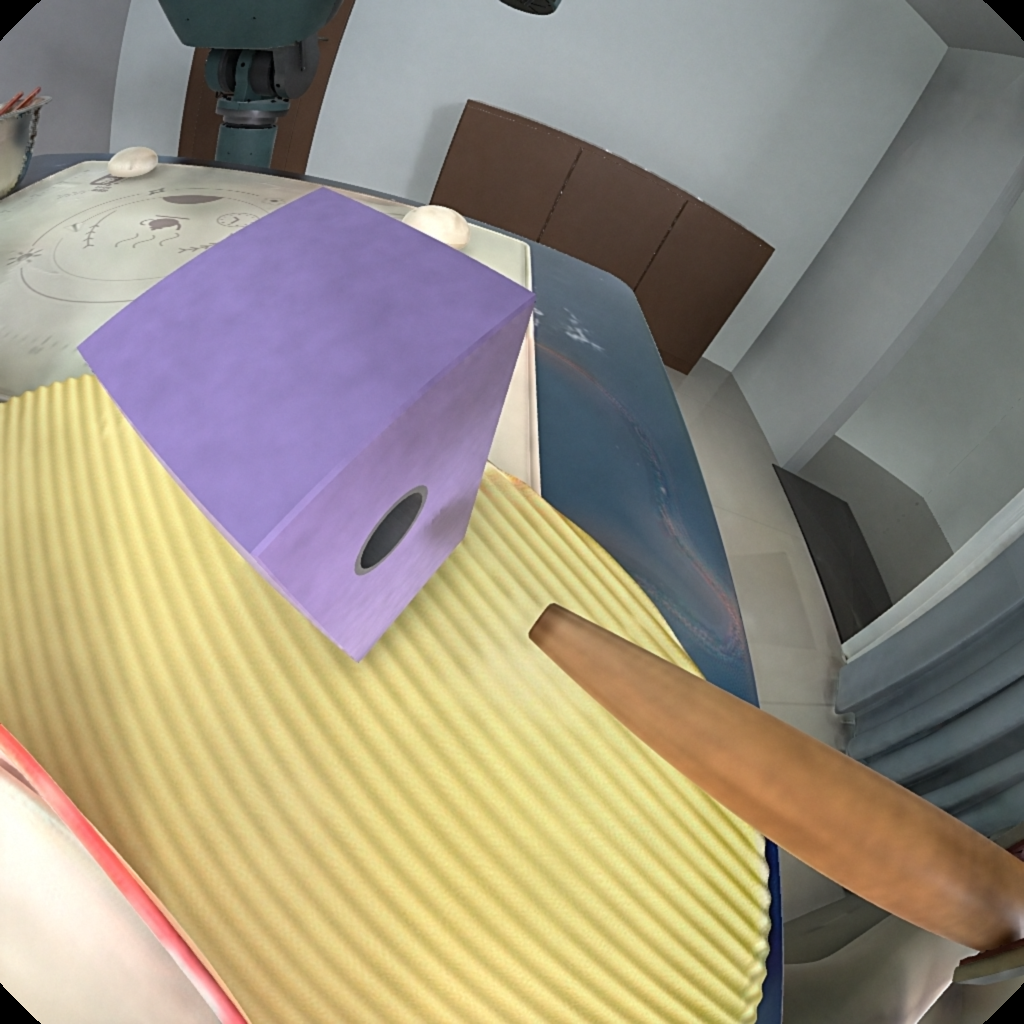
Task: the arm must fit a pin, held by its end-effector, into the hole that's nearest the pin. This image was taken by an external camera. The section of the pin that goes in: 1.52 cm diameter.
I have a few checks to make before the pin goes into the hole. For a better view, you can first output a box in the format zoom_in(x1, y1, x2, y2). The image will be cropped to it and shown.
zoom_in(280, 360, 820, 900)
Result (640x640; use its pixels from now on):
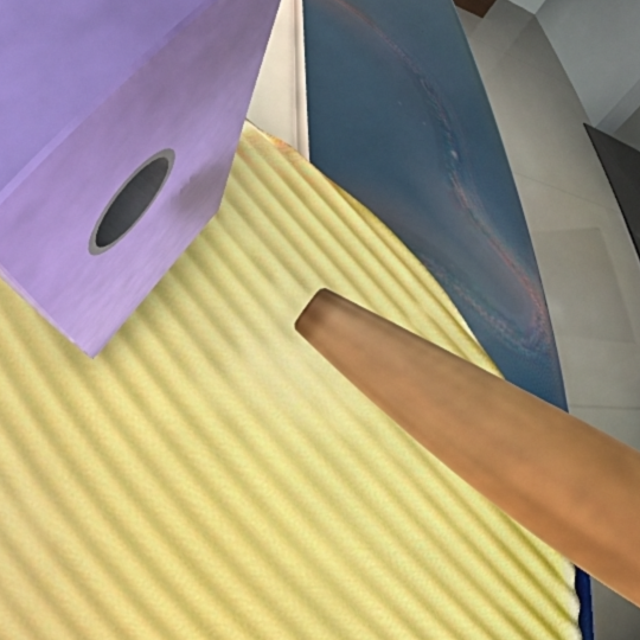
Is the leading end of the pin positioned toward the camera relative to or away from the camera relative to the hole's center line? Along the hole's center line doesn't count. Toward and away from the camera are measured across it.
Away
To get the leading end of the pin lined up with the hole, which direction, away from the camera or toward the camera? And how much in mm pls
Toward, 6 mm
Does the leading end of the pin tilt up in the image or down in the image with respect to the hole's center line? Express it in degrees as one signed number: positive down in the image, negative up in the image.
0
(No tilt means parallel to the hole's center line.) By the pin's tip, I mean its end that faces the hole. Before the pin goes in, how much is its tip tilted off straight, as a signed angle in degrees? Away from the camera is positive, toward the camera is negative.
+8°
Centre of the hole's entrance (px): [133, 202]
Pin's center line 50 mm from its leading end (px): [555, 474]
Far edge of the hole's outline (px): [144, 210]
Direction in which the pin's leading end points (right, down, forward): [-0.80, -0.56, 0.22]
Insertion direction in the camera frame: [-0.80, -0.59, 0.10]
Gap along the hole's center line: 30 mm
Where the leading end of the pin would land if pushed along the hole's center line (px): [155, 191]
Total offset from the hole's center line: 7 mm
